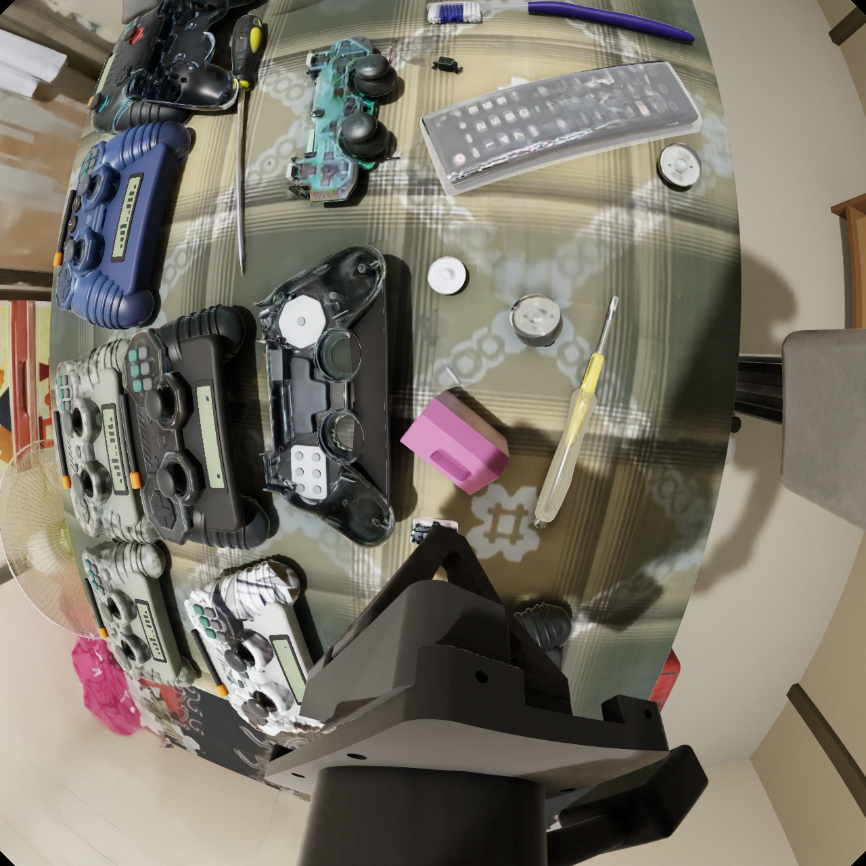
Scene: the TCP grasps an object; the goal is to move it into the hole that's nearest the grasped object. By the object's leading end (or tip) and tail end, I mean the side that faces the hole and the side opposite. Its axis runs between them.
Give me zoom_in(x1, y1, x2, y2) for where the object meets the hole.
zoom_in(390, 400, 570, 580)
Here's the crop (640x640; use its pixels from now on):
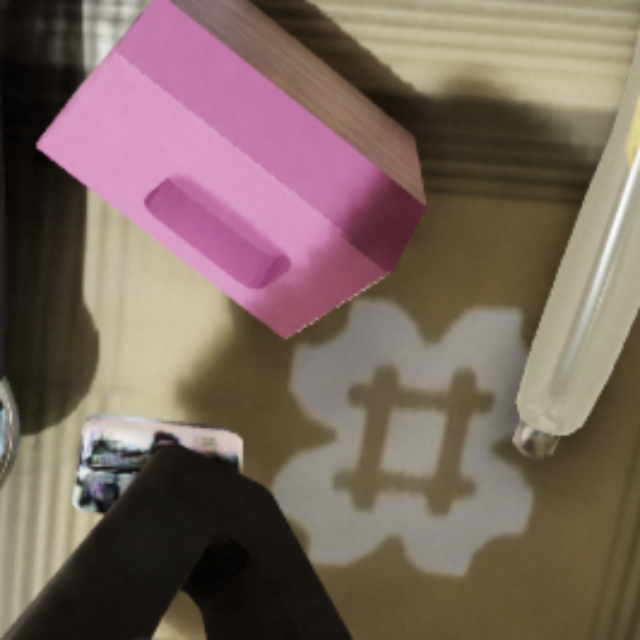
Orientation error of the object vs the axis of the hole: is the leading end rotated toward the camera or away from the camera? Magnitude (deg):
Away, 15 degrees
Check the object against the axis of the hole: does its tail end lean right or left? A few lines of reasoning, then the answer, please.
Leading end at (158, 445)
10 mm back along its center line: (156, 515)
If it were straight, that would be at (118, 511)
The difference has a component of 34.0 px right
At about 8.7 px/mm, that's 34.0 / 8.7 = 3.9 mm
Its tail end leans asin(3.9 / 10) = 23° that way, so its leading end points left
So: Right
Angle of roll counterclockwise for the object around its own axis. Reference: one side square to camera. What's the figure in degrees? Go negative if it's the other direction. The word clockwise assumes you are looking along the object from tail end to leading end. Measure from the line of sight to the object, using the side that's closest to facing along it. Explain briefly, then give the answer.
Across its leading end, its midline runs from (78, 436) to (237, 453)
Square to the camera, that would run from (78, 442) to (239, 447)
So it's rolled about 7° clockwise
So: -7
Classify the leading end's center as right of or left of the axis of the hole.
Right
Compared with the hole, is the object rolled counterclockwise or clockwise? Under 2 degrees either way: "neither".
Counterclockwise
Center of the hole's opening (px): (217, 232)
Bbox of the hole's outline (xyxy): [137, 166, 301, 294]
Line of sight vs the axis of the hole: 57 degrees
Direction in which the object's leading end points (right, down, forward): [0.03, -0.67, 0.74]
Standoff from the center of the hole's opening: 30.9 mm
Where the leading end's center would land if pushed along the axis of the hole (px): (270, 258)
